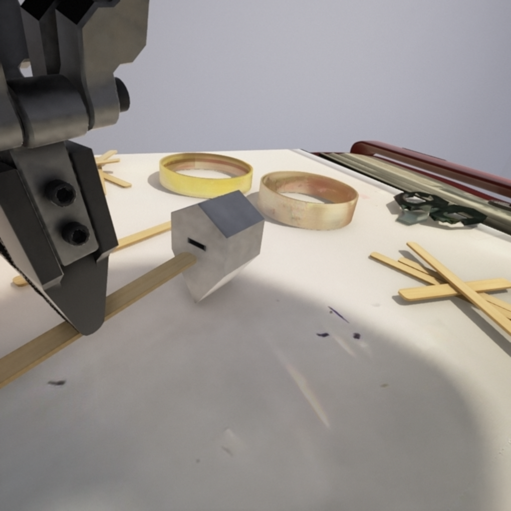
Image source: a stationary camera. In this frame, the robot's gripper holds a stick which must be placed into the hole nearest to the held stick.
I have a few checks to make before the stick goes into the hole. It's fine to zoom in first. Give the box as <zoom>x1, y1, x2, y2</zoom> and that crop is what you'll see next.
<zoom>110, 180, 230, 300</zoom>
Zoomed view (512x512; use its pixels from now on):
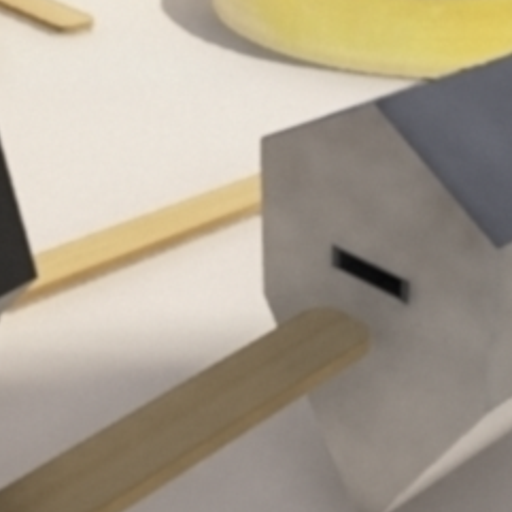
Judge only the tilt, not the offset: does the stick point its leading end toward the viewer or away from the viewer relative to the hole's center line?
Toward
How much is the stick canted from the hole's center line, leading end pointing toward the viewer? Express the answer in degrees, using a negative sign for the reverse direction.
3
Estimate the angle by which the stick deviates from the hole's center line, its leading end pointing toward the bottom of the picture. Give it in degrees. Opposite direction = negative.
-4
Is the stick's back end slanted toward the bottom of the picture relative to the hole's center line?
Yes
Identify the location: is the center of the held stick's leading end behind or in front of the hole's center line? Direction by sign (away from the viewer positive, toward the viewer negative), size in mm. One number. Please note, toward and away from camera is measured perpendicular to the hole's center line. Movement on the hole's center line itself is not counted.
-3.3
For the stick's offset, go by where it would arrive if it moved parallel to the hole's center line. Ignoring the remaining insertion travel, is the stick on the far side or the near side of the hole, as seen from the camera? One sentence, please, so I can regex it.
It is on the near side.
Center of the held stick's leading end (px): [351, 322]
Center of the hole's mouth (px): [369, 273]
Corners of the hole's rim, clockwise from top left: [338, 248], [401, 279], [401, 299], [338, 267]
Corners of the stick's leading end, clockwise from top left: [322, 301], [379, 329], [380, 342], [324, 315]
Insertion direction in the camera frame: [0.57, -0.36, 0.74]
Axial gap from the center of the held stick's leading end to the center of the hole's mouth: 7.7 mm
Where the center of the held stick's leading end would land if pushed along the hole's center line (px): [403, 296]
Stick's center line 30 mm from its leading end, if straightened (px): [101, 449]
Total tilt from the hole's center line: 5 degrees
